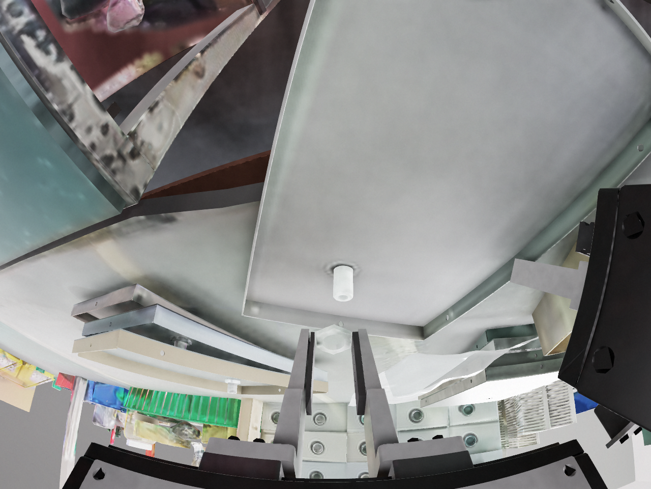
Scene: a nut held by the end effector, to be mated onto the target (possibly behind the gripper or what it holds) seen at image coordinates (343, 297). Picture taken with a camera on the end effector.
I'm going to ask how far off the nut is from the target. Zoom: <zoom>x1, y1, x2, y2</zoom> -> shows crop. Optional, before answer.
<zoom>290, 250, 400, 360</zoom>
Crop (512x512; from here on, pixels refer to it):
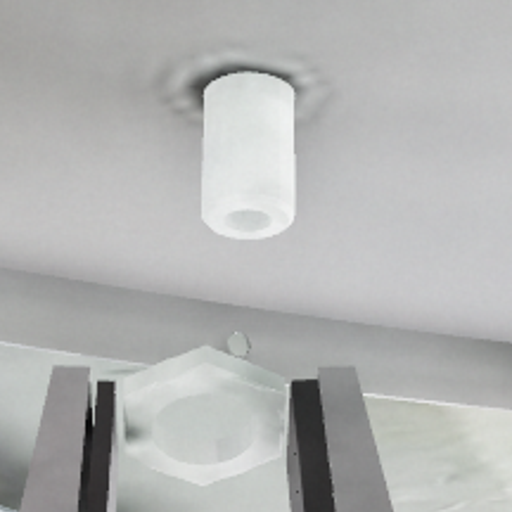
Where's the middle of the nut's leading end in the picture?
(203, 406)
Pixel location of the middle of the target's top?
(247, 220)
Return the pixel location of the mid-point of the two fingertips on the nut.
(203, 421)
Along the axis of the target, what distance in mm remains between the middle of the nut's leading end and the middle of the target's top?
24.1 mm
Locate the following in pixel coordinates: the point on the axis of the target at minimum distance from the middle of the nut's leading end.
(245, 413)
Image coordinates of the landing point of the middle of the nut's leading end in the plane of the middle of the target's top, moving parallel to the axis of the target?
(208, 211)
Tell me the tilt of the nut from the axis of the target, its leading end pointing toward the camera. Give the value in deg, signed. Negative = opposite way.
-24
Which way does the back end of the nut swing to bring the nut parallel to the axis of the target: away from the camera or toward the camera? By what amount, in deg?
24 deg away
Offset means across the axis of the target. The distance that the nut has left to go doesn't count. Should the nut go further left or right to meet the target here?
right
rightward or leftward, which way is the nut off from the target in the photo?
leftward
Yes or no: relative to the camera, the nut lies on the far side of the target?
No
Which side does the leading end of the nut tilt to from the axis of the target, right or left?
Left
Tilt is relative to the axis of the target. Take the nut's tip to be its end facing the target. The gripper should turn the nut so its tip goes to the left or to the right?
So the tip goes to the right.
